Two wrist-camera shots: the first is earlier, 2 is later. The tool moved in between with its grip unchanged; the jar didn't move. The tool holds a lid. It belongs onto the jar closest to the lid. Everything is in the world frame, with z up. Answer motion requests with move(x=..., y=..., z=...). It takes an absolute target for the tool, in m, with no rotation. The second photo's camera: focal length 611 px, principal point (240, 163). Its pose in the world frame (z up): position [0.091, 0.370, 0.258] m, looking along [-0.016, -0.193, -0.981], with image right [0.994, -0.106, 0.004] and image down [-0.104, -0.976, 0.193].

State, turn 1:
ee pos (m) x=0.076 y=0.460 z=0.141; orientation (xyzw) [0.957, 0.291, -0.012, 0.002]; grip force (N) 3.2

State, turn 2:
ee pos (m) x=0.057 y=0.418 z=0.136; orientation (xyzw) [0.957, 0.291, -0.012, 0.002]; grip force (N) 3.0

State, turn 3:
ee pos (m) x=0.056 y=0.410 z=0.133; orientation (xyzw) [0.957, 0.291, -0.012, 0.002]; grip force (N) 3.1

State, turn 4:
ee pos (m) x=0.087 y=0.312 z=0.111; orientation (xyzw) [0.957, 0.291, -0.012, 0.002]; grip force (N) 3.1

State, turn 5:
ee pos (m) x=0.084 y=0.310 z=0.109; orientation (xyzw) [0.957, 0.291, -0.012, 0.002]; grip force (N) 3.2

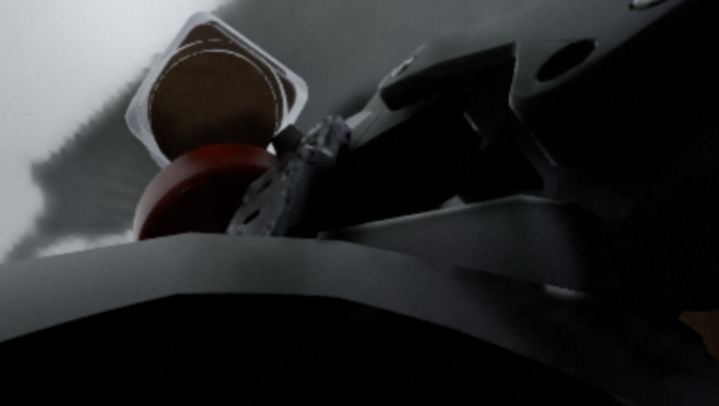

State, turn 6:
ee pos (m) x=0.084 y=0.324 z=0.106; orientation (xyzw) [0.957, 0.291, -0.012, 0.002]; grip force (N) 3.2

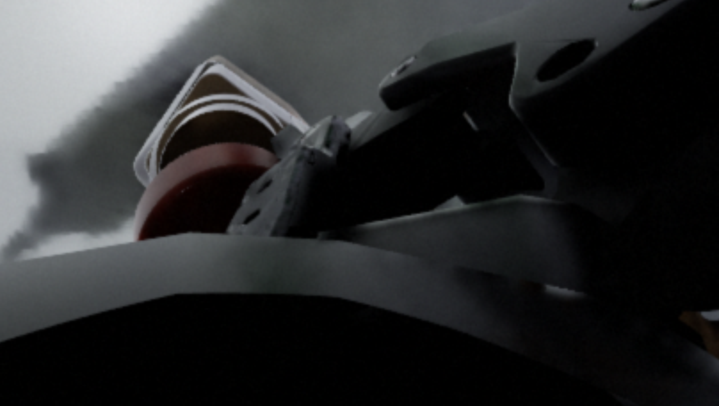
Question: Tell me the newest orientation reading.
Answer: [0.957, 0.291, -0.012, 0.002]
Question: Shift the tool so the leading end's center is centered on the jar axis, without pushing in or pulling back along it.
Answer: move(x=0.085, y=0.336, z=0.106)
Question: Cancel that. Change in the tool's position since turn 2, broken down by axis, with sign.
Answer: x=0.027 y=-0.094 z=-0.030
